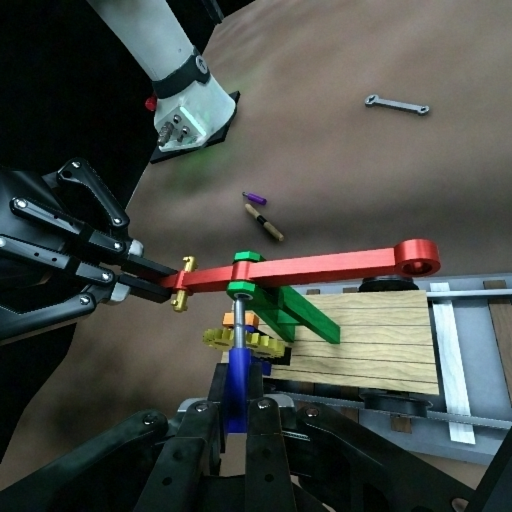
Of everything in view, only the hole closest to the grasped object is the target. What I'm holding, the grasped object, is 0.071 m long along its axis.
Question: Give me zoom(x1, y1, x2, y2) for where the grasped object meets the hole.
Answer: zoom(190, 280, 290, 380)
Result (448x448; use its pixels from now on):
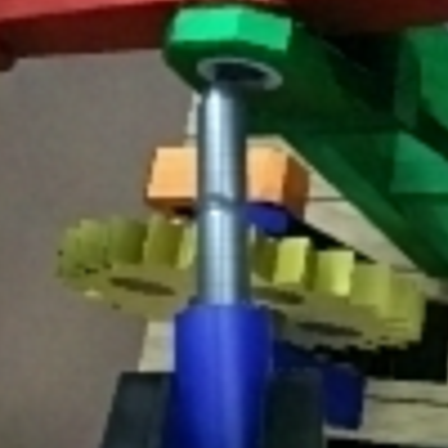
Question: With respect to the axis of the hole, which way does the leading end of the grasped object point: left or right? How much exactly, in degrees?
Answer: 10° left
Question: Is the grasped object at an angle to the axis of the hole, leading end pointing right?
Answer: No
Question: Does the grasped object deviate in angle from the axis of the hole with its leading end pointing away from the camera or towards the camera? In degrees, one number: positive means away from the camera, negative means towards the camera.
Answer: 5
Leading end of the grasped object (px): (221, 85)
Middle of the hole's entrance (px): (239, 73)
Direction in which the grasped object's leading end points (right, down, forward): [-0.04, -0.85, 0.53]
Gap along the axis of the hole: 1.5 mm
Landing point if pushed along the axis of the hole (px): (223, 75)
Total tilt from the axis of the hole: 11°
